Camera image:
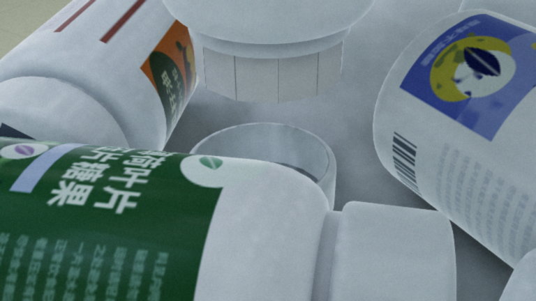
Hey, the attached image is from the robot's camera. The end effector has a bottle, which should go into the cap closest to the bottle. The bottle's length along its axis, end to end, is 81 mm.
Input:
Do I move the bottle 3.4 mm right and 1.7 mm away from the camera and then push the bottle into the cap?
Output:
No. That move goes the wrong way. Shift the bottle 3.4 mm left and 1.7 mm away from the camera. Then slide it straight in.
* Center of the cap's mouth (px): (259,159)
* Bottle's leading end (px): (269,68)
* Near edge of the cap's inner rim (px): (260,202)
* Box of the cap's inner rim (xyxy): [191, 124, 328, 201]
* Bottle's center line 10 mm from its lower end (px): (269,27)
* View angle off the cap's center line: 56°
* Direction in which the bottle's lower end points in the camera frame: [0.01, 0.83, 0.56]
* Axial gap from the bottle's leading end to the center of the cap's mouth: 26.8 mm
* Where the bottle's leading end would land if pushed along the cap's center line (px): (272,162)
